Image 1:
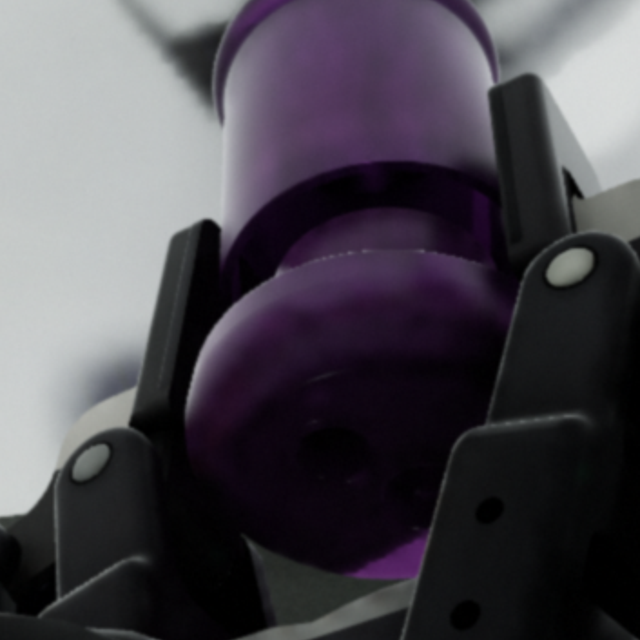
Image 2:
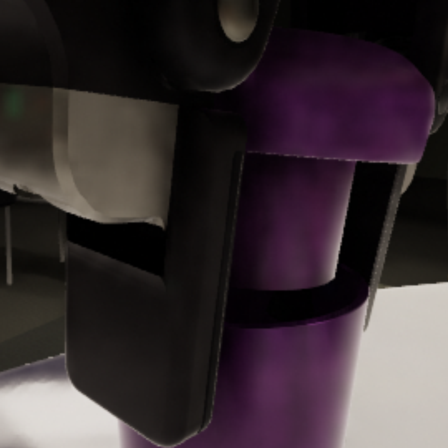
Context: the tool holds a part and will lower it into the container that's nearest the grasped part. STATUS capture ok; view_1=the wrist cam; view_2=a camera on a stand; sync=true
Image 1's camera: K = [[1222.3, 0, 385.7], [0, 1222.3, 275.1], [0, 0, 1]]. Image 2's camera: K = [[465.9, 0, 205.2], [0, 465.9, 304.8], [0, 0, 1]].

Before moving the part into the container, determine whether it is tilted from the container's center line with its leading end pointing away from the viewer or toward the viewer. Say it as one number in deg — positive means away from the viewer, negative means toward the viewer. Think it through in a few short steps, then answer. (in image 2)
If it were straight, the part would be seen about 73° from end-on
It's seen about 75° from end-on
Its back end leans 75 - 73 = 2° away from the viewer, so its leading end points toward the viewer
Final answer: -2

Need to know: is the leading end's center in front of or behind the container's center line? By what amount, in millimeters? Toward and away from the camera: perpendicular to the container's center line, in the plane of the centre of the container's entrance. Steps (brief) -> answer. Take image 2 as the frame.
Image 2: leading end at (243, 260), container at (237, 274)
Image 1: leading end at (387, 298), container at (384, 295)
Let g be the gap along the axis, d the offset away from image 2's camera, and s the offset to the right in image 2
s ≈ 0.9 mm
In image 2 it looks 2.3 mm out along the axis: 0.95 g + 0.32 d = 2.3
In image 1 it looks 0.3 mm across the axis (right is positive): -0.51 d - 0.86 s = 0.3
Solving: g = 3.1 mm, d = -2.1 mm
Final answer: In front, 2.1 mm
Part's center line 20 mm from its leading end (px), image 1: (389, 413)
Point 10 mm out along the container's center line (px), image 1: (390, 348)
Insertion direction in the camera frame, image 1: [-0.09, -0.64, 0.76]
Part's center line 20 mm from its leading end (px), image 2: (258, 129)
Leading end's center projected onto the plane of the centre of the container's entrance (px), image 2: (242, 278)
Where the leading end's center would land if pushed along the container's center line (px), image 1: (384, 282)

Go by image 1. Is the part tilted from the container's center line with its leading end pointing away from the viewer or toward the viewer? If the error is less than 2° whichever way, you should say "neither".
neither
